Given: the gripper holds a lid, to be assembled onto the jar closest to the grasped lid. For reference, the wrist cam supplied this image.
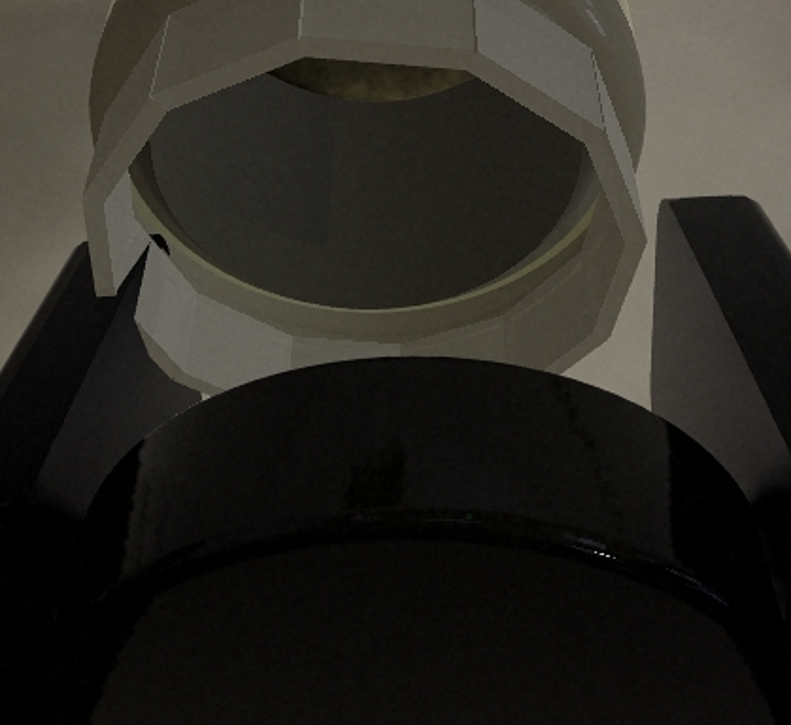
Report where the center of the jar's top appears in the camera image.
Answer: (360, 272)

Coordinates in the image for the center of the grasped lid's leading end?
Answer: (415, 599)

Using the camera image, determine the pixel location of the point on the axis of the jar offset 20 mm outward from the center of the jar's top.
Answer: (351, 520)

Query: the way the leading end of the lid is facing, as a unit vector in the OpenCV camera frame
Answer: [0.05, -0.68, 0.73]

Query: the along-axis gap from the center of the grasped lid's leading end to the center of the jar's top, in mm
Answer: 19.2 mm

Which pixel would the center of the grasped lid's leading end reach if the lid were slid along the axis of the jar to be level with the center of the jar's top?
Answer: (414, 373)

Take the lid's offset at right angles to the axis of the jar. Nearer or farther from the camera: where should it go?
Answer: nearer

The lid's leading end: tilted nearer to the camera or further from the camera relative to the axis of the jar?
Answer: Further

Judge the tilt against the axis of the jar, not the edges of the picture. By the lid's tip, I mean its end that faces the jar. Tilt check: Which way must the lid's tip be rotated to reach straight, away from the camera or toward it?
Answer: The tip must be rotated 7.6° toward the camera.

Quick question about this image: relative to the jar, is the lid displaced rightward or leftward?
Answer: It's displaced rightward.

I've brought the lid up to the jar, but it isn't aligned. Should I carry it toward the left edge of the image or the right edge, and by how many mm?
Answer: The left edge, 4.0 mm
